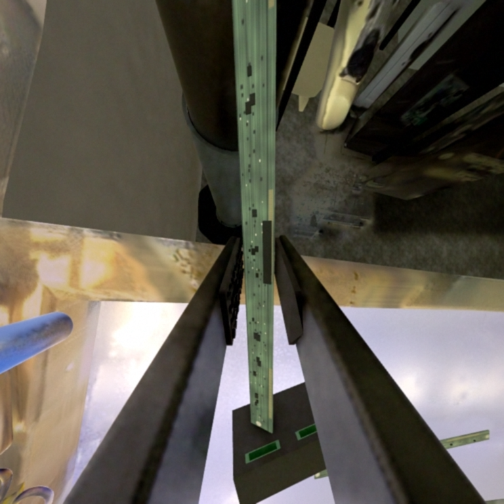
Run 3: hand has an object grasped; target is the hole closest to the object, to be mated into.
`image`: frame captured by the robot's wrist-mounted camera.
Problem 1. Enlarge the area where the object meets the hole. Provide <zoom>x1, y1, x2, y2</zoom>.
<zoom>210, 350, 350, 490</zoom>
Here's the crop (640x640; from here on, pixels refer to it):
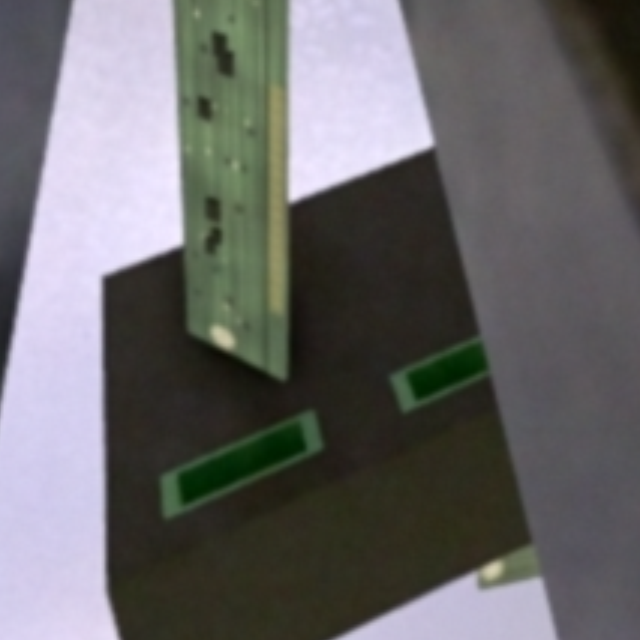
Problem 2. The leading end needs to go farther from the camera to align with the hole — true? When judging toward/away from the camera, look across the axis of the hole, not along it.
No
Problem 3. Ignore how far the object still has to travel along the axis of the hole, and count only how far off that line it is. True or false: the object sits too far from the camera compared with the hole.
True
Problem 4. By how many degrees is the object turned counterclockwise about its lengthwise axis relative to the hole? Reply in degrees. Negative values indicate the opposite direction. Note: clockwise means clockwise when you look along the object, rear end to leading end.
-32
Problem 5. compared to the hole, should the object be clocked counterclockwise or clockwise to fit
counterclockwise
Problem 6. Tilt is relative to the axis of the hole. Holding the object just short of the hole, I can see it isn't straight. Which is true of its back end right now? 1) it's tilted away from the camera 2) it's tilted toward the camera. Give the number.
2
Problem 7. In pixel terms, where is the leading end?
(236, 352)
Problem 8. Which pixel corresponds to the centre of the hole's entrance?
(241, 462)
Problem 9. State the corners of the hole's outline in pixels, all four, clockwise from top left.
(175, 473), (300, 419), (307, 451), (179, 508)
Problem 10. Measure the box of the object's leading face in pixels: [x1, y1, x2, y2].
[187, 324, 286, 381]
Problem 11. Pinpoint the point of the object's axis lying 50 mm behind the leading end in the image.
(232, 156)
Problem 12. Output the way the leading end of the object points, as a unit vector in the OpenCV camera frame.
[0.03, 0.97, 0.25]
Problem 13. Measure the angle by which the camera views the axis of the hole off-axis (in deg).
36 deg
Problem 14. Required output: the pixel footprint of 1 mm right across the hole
6.2
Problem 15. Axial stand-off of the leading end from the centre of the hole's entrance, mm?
4 mm
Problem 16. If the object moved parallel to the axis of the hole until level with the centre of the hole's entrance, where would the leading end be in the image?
(240, 370)
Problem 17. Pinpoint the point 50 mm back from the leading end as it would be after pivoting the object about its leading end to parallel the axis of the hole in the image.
(173, 105)
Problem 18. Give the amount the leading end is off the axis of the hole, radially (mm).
13 mm
